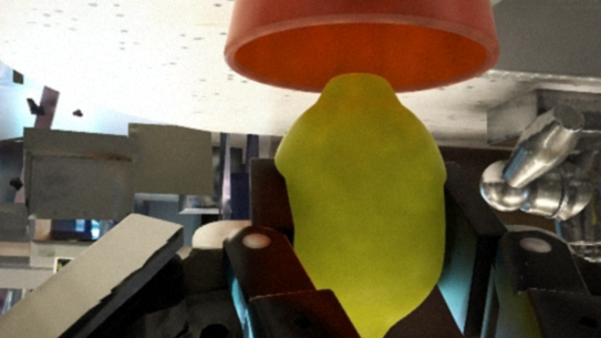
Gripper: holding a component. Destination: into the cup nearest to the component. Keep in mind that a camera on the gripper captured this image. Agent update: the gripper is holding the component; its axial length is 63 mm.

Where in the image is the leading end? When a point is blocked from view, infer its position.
(358, 75)
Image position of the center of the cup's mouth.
(358, 64)
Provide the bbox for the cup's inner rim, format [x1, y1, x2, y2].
[234, 24, 488, 93]
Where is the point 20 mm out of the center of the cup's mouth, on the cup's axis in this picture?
(357, 156)
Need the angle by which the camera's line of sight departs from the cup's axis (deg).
74
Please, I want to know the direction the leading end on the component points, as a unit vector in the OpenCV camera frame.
[0.03, -0.98, 0.17]
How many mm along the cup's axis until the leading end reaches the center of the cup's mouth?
0.4 mm
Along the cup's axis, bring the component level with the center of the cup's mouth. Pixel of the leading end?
(358, 73)
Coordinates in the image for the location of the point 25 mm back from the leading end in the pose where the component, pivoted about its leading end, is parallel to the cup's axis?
(356, 185)
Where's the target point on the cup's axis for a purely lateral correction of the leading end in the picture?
(358, 66)
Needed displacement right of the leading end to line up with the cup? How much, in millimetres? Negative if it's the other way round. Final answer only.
0.0
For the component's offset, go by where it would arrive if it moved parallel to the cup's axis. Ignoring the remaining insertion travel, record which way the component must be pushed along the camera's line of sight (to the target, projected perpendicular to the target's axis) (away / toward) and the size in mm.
Toward, 7.6 mm
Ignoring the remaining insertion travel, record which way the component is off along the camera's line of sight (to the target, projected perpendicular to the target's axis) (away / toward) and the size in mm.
Away, 7.6 mm
